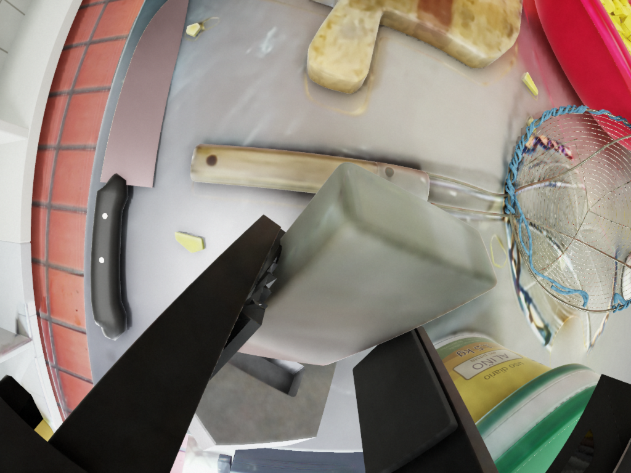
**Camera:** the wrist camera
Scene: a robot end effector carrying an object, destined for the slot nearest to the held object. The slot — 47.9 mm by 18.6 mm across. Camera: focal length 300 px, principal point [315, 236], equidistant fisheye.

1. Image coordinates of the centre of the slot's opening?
[256, 359]

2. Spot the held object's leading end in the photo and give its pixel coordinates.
[274, 338]

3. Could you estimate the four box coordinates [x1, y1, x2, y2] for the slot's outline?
[203, 318, 305, 398]

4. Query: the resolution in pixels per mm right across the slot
2.1

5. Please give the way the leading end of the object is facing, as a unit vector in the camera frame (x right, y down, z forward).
[-0.51, 0.53, 0.68]

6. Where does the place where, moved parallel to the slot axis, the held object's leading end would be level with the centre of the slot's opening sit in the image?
[255, 359]

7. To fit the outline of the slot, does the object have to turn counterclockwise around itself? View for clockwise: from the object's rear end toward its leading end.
no

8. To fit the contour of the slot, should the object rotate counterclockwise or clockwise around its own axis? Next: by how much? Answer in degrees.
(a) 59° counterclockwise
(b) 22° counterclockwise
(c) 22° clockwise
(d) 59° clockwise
c

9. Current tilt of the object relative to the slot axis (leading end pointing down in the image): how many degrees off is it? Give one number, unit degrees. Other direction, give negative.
-10

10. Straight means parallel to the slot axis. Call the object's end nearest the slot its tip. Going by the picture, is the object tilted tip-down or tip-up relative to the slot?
tip-up

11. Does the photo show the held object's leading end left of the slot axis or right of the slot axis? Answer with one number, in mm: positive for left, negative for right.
+0.6

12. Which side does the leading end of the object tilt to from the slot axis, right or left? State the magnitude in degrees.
left, 2°

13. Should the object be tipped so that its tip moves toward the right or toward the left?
Its tip should move toward the right.

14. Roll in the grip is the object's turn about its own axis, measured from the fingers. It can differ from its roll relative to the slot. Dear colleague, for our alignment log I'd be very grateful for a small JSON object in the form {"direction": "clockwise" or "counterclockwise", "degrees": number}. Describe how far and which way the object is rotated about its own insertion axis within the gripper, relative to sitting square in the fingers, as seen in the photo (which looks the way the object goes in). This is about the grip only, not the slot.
{"direction": "counterclockwise", "degrees": 21}

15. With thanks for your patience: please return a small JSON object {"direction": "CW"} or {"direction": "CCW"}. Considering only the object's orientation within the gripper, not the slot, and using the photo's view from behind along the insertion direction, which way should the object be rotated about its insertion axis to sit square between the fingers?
{"direction": "CW"}

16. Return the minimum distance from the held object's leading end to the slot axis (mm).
0.7 mm
